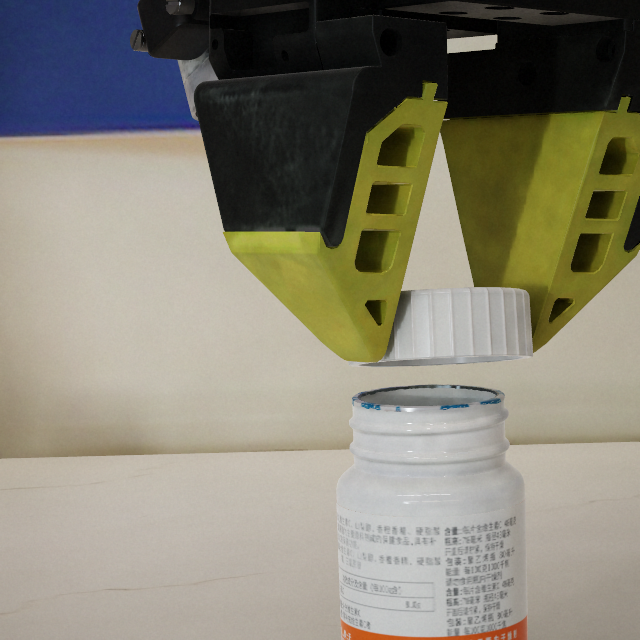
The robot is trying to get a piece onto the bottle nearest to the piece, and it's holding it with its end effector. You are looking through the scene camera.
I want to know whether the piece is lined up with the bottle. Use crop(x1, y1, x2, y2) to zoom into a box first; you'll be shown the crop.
crop(300, 250, 640, 590)
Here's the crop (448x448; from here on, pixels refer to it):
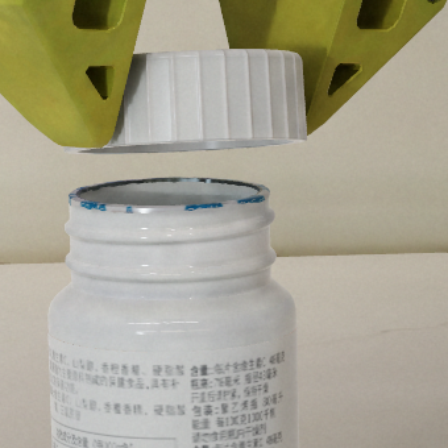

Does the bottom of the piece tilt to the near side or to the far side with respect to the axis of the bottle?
Near side

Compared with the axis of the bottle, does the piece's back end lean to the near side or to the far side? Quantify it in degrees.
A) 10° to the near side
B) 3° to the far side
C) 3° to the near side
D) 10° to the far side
D

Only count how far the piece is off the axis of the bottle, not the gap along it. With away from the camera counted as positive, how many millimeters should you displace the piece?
5 mm

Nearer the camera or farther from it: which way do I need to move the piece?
Farther from it.

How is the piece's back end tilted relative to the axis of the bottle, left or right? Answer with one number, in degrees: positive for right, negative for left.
-1

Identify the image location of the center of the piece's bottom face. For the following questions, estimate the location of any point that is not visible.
(185, 147)

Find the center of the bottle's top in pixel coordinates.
(169, 191)

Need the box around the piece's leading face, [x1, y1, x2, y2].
[65, 139, 307, 154]

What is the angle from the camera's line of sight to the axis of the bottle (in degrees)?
81

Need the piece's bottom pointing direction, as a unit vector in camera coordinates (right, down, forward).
[0.05, 1.00, -0.06]

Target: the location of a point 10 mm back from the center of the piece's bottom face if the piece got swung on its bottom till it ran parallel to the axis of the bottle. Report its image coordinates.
(184, 89)

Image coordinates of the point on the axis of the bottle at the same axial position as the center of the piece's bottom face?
(167, 143)

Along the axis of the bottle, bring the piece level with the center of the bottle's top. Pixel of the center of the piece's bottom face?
(186, 195)
